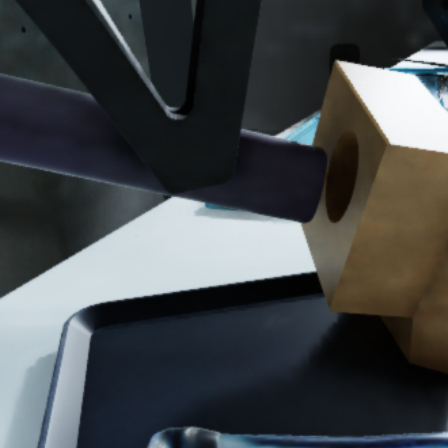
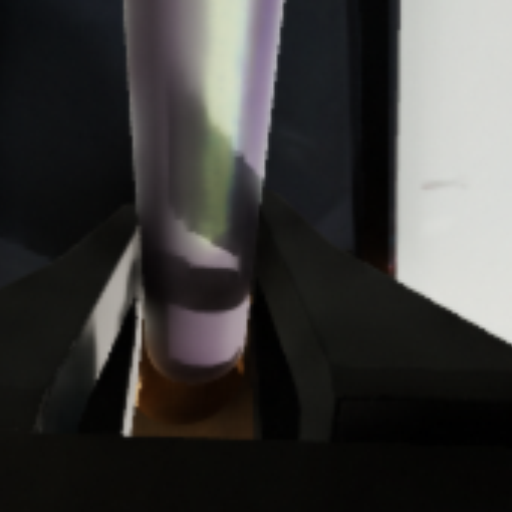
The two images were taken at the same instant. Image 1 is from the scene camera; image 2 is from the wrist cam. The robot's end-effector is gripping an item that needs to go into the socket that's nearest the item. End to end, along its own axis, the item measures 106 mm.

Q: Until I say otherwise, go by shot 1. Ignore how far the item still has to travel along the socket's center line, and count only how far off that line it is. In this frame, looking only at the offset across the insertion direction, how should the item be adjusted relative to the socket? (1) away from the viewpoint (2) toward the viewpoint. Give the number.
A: 2

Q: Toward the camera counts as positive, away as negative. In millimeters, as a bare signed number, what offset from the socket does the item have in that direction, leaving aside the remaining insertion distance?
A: -3

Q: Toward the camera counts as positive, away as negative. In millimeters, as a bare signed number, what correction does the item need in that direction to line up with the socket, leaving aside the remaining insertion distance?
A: 3

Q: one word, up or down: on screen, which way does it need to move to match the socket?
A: up

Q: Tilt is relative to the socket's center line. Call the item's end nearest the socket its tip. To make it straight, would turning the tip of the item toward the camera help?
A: No

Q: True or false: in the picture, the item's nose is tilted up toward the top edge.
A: False
